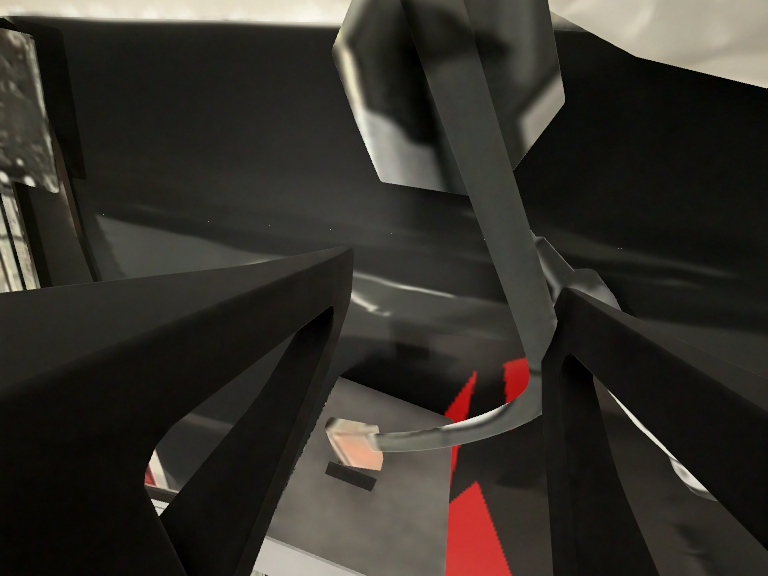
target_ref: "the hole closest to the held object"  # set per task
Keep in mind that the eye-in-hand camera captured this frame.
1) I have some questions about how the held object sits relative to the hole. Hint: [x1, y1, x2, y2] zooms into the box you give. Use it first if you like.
[220, 290, 470, 540]
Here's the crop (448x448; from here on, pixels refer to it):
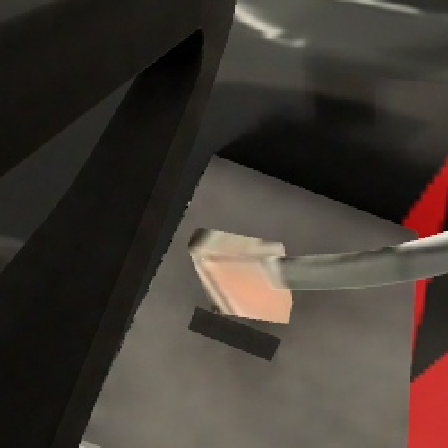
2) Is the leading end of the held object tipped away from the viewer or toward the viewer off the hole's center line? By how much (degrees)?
away, 9°
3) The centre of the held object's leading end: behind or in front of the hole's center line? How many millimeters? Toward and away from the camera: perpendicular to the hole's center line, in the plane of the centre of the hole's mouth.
in front, 0.4 mm
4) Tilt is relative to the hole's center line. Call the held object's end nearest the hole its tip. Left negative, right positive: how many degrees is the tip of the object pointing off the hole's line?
11°
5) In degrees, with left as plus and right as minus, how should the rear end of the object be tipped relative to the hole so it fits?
-11°
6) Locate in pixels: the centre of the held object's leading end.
(246, 309)
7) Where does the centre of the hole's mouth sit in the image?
(234, 334)
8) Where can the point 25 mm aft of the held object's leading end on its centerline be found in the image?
(248, 224)
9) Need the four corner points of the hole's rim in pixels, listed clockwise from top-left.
(195, 305), (281, 339), (275, 363), (186, 329)
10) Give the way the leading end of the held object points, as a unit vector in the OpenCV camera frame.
[-0.06, 0.82, 0.57]
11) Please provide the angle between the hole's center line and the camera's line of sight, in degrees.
36°
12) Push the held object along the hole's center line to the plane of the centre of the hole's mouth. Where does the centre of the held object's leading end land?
(235, 336)
